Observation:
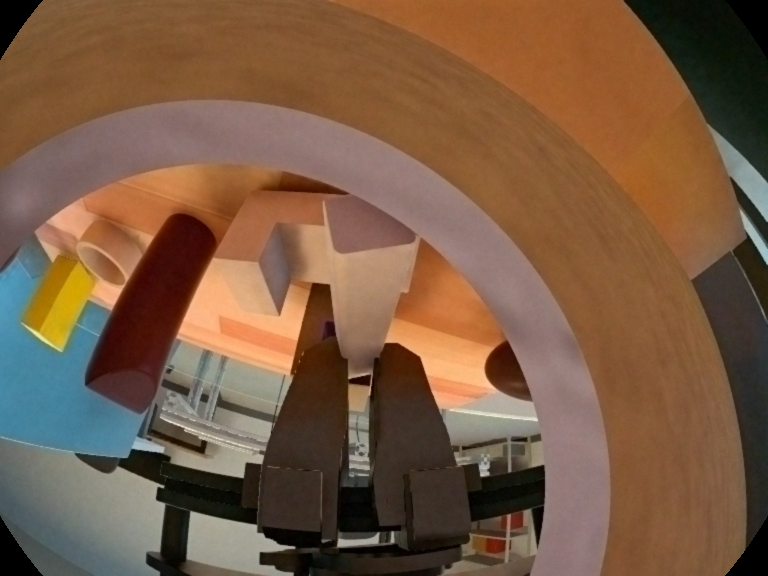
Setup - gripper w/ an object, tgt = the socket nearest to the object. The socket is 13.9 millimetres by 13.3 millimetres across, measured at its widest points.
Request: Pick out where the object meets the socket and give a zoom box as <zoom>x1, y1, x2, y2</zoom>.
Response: <zoom>300, 260, 460, 420</zoom>
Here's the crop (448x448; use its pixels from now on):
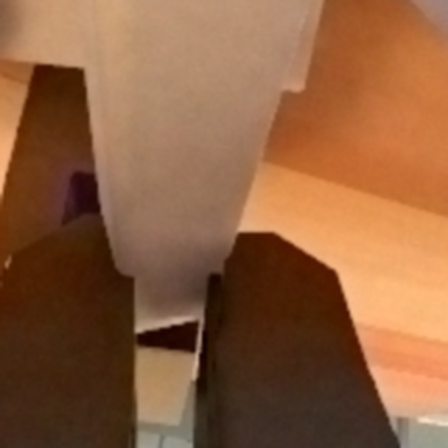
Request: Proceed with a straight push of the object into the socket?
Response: Not yet. Tilt the object's tail end 7° away from the camera, pivoting on its leading end. Twist it 20° clockwise, as seen from its tail end. Shift the object 5.4 mm left and 9.2 mm away from the camera. Then push it straight in.
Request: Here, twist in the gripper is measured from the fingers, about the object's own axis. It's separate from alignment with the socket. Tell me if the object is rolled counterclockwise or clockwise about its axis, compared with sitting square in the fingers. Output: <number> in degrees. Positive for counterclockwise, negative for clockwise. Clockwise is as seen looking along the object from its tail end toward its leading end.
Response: 14
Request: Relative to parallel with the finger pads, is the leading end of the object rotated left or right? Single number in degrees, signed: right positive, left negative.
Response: 0
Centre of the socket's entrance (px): (117,224)
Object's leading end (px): (159,285)
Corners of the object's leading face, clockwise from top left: (106,254), (194,236), (214,317), (124,336)
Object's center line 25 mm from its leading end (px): (165,214)
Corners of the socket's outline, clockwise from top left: (71,170), (178,185), (166,280), (53,264)
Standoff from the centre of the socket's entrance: 2.9 mm
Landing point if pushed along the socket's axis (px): (158,294)
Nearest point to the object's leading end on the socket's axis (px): (117,213)
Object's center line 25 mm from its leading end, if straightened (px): (170,185)
